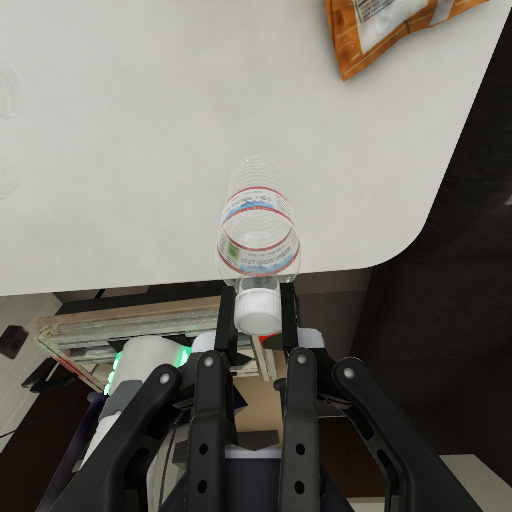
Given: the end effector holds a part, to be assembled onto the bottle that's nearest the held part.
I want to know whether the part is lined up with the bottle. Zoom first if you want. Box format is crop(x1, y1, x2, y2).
crop(210, 270, 310, 370)
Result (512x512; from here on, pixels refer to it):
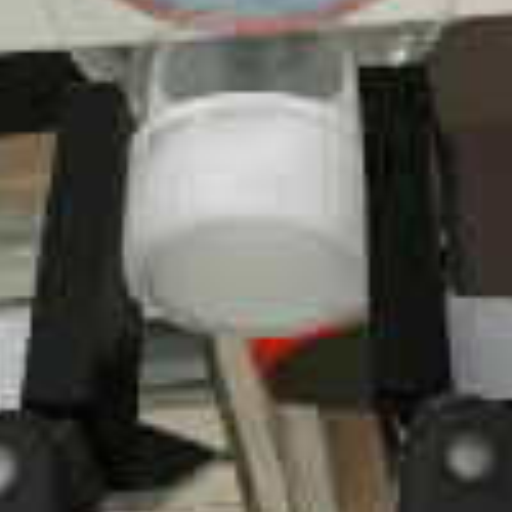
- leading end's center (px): x=252, y=164
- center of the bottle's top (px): x=251, y=89
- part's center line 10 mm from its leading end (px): x=251, y=243
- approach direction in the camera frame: [-0.01, -0.63, 0.78]
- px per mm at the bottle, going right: 8.2
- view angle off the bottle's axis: 46°
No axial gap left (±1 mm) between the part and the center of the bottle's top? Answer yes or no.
no
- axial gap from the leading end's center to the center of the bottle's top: 11 mm
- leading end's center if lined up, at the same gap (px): x=253, y=162
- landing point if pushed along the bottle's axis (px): x=250, y=92
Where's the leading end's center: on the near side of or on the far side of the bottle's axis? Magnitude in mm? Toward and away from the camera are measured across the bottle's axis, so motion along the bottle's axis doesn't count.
0 mm
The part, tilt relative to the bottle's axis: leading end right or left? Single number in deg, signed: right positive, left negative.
2
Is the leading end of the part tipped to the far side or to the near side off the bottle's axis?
near side
